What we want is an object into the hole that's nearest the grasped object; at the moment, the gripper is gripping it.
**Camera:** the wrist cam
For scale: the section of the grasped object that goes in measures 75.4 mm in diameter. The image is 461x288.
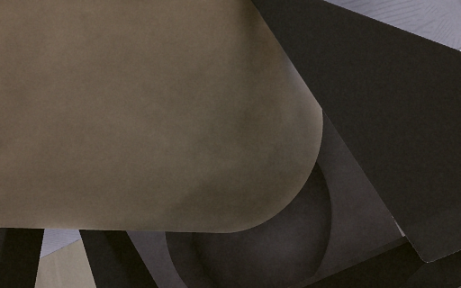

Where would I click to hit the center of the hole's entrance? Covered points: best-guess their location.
x=237, y=212
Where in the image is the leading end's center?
x=227, y=133
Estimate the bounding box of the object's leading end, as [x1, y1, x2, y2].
[153, 45, 322, 232]
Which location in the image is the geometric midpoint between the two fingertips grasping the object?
x=130, y=59
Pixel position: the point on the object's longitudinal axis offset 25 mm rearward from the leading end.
x=189, y=113
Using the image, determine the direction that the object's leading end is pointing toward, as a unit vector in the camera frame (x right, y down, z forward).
[0.50, 0.24, 0.83]
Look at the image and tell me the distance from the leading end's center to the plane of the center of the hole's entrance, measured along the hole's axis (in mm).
17
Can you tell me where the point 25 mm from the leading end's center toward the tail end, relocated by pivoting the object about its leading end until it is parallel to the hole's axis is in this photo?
x=188, y=113
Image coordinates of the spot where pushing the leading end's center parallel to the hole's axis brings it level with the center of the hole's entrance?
x=248, y=144
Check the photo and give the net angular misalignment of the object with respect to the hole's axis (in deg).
1
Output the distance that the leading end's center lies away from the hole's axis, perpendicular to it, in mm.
29
